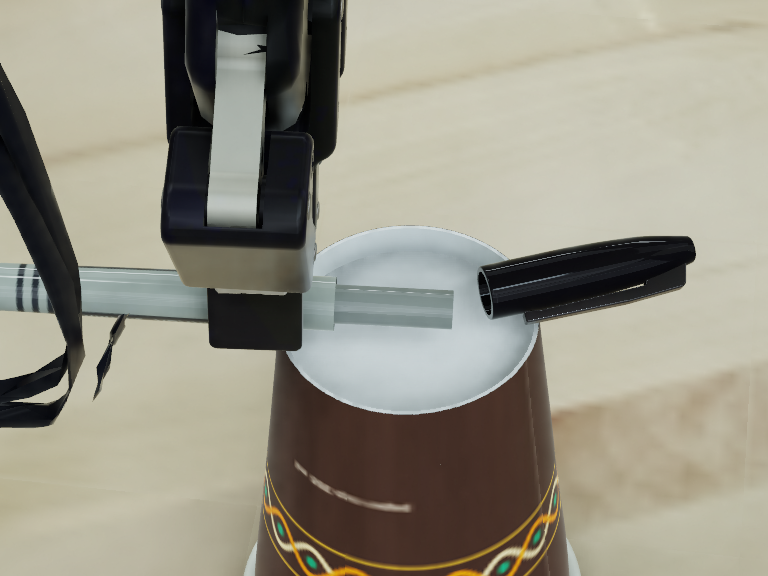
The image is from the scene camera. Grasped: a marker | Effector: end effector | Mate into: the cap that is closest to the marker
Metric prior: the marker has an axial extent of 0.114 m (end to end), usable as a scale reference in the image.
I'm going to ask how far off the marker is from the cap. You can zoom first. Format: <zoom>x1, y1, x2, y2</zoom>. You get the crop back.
<zoom>300, 180, 520, 400</zoom>
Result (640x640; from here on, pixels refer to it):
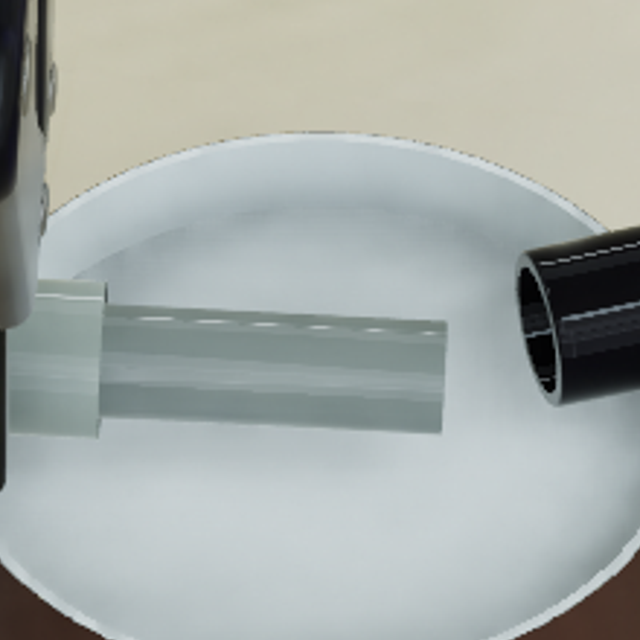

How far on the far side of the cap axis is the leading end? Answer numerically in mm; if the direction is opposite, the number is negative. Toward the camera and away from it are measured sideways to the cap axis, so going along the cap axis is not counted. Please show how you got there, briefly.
Leading end at (444, 378), cap at (537, 330)
Gap along the axis ≈ 9.7 mm
Pushed straight in, it lands at (562, 352)
Its miss has a component of 19.3 px towards the camera
Scale that way ≈ 2.72 px/mm
Offset = 19.3 / 2.72 = 7.1 mm
Answer: -7.1

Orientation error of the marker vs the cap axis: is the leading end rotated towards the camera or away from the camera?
towards

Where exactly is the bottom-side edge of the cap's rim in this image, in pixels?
(551, 394)

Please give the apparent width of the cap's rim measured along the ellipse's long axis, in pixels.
129

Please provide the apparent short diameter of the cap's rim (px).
28

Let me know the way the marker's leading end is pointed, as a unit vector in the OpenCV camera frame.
[1.00, 0.05, -0.01]

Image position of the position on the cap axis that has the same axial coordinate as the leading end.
(420, 355)

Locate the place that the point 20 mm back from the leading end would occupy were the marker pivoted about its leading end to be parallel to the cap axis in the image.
(197, 432)
